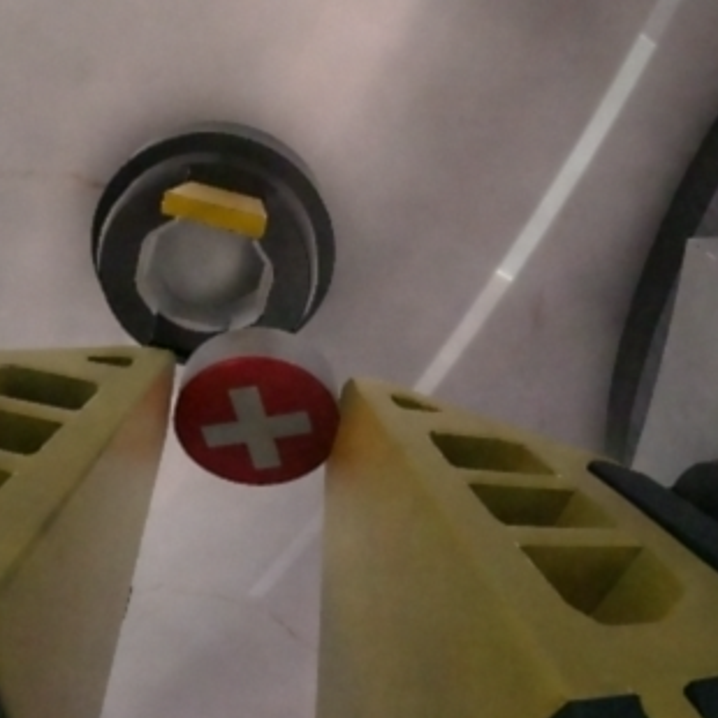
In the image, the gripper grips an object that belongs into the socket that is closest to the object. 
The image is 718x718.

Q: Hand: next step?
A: Swing the object's tail end 4° toward the camera, pivoting on its leading end. Move the object 12.5 mm left and 3.9 mm away from the camera. Then guide it straight in.
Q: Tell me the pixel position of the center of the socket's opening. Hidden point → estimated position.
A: [201, 287]
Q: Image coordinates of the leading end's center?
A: [259, 392]
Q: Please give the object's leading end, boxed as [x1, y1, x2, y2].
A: [181, 326, 338, 449]
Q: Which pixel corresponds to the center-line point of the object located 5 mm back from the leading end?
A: [257, 415]
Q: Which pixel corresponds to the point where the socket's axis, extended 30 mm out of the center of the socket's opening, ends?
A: [176, 370]
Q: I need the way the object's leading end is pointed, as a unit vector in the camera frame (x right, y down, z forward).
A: [0.07, -0.45, 0.89]
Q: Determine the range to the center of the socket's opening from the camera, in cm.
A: 12.4 cm
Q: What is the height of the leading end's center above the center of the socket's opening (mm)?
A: 37.1 mm
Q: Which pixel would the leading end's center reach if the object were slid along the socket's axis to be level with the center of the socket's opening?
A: [268, 281]
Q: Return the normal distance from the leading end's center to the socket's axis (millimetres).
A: 13.1 mm
